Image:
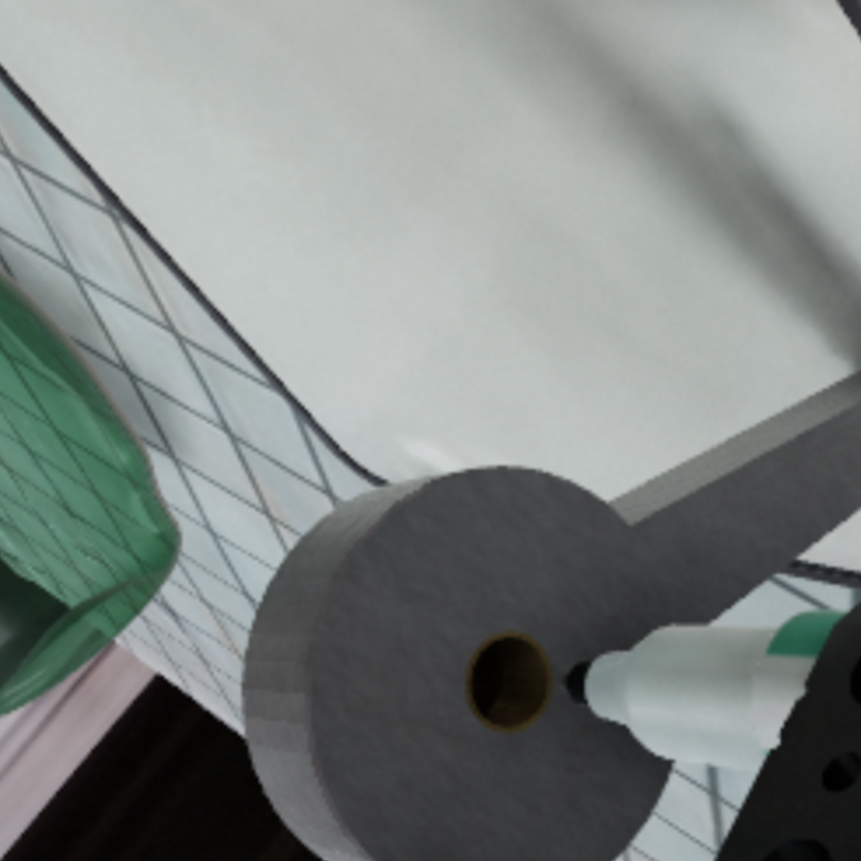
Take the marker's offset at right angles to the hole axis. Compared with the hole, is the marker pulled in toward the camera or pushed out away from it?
Pushed out
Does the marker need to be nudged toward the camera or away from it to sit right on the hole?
Toward it
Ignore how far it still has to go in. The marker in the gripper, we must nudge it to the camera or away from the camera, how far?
To the camera, 6 mm.
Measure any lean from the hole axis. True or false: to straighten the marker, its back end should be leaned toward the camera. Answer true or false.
true
